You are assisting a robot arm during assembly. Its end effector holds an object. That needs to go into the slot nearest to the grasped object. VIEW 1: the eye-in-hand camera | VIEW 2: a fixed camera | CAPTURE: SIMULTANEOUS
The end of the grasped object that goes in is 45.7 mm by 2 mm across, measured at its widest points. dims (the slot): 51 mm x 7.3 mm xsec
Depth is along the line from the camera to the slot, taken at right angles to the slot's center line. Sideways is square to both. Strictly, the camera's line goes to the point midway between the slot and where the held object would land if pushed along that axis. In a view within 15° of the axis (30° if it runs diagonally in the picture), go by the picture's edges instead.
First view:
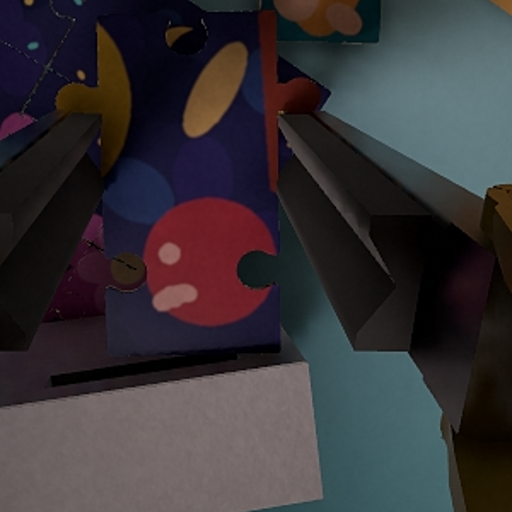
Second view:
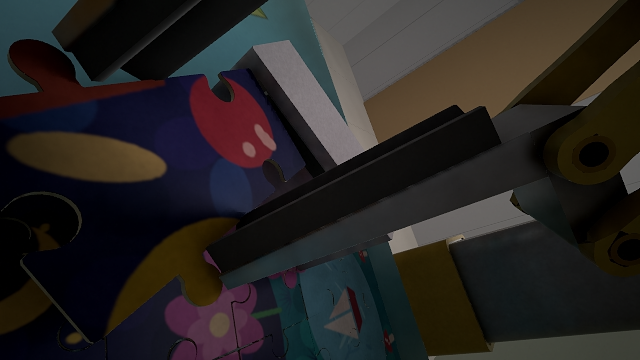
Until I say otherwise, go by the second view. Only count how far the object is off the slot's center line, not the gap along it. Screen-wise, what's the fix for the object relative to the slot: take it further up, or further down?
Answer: Take it further down on the screen.
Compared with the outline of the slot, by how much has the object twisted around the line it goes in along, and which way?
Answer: Clockwise, 4°.
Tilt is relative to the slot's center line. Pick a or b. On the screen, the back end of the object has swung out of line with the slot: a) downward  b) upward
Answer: b
